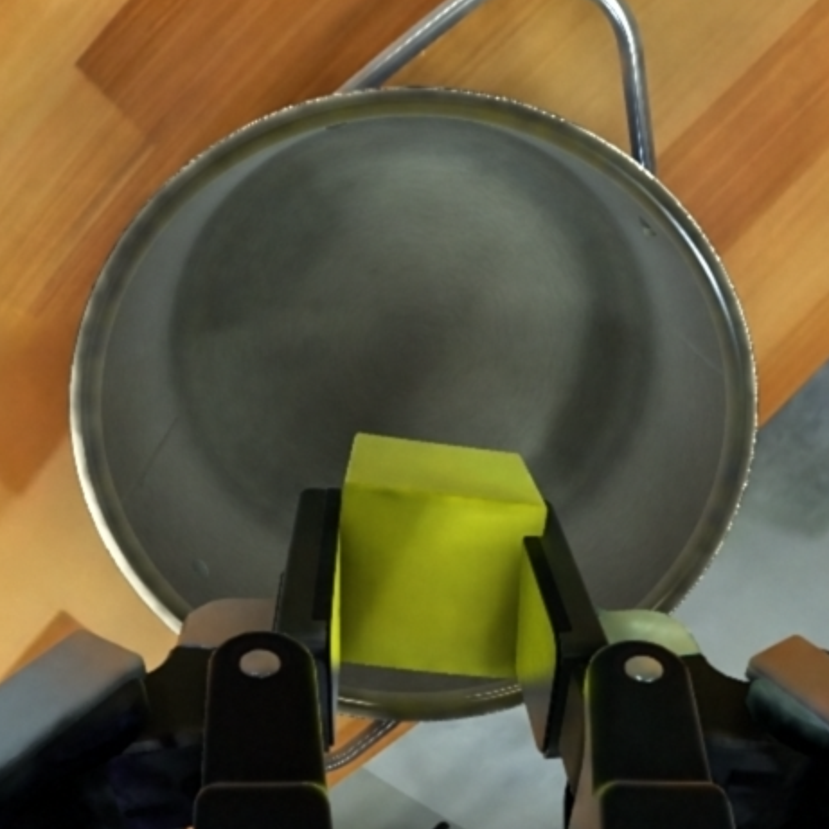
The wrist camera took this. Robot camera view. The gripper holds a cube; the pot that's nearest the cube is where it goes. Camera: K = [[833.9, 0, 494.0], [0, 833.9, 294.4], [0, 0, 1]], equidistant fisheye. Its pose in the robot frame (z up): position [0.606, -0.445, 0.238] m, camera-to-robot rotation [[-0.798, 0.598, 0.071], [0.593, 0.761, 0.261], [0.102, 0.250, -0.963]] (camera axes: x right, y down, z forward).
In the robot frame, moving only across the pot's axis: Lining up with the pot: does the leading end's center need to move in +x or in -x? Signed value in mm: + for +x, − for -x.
-4

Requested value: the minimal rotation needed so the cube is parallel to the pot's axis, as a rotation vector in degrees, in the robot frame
[-8, 6, 0]

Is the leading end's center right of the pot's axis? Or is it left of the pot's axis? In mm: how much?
Right, 2 mm

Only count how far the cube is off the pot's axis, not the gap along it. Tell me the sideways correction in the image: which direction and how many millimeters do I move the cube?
Left, 2 mm

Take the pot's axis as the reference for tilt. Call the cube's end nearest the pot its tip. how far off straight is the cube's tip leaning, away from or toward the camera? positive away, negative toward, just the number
+10.0°

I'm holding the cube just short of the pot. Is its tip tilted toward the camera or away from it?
Away from the camera.

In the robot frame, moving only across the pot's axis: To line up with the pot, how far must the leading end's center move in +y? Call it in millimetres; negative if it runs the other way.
-9

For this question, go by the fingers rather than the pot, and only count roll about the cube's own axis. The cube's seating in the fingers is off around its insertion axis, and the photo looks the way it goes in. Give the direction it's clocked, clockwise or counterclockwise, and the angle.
clockwise, 5.8°

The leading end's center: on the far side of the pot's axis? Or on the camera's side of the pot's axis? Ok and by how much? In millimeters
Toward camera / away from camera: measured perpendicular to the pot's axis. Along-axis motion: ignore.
Far side, 10 mm

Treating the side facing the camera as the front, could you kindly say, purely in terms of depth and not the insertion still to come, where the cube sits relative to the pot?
Behind it

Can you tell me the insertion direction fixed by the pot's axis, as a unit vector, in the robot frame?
[0.00, 0.00, -1.00]

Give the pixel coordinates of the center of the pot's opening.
(415, 458)

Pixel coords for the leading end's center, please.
(427, 520)

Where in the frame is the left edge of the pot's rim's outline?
(85, 462)

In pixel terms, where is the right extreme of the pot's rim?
(745, 437)

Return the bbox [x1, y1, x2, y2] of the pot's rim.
[82, 101, 745, 714]

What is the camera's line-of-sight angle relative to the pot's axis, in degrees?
25.7°

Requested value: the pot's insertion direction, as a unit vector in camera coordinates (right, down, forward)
[-0.10, -0.25, 0.96]

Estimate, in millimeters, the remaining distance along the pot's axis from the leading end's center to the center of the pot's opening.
5 mm

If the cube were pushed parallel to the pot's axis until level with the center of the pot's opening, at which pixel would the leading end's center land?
(426, 505)

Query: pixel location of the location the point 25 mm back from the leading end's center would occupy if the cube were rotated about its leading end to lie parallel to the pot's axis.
(432, 601)

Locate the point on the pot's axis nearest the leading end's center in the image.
(415, 471)
